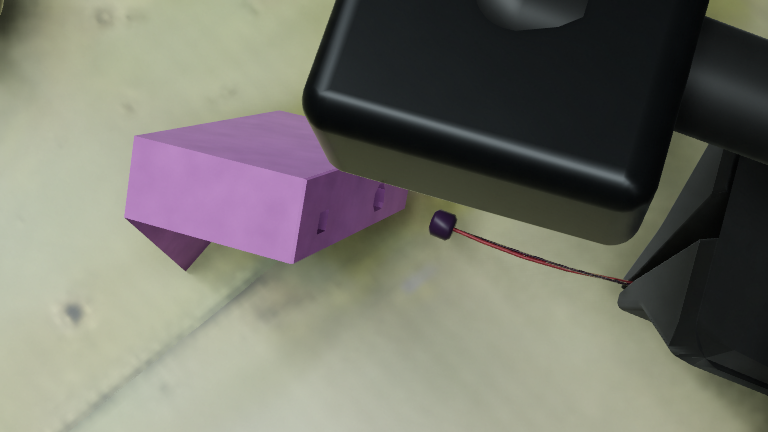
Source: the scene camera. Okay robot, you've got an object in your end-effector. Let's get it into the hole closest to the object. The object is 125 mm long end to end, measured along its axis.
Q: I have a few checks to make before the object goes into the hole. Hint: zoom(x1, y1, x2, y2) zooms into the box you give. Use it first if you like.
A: zoom(350, 90, 560, 300)
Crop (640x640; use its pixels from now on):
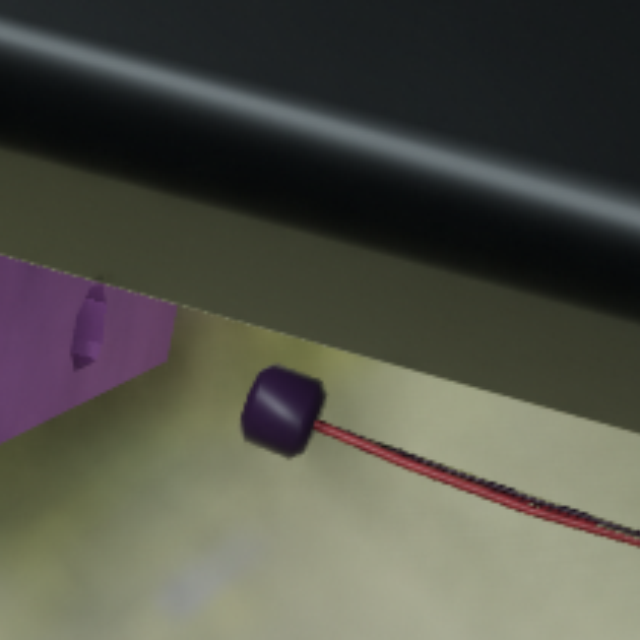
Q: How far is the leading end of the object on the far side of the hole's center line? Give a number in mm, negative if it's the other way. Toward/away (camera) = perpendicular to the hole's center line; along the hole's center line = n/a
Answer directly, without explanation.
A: -1
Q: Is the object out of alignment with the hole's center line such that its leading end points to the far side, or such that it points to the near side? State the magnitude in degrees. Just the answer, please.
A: 9.3 deg to the near side
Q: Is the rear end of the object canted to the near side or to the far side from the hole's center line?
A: far side
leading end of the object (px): (248, 400)
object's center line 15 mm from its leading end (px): (438, 469)
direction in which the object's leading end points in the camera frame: [-0.93, -0.34, 0.13]
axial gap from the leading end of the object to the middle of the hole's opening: 14 mm
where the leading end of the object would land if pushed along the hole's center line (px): (77, 356)
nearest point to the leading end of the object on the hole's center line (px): (261, 369)
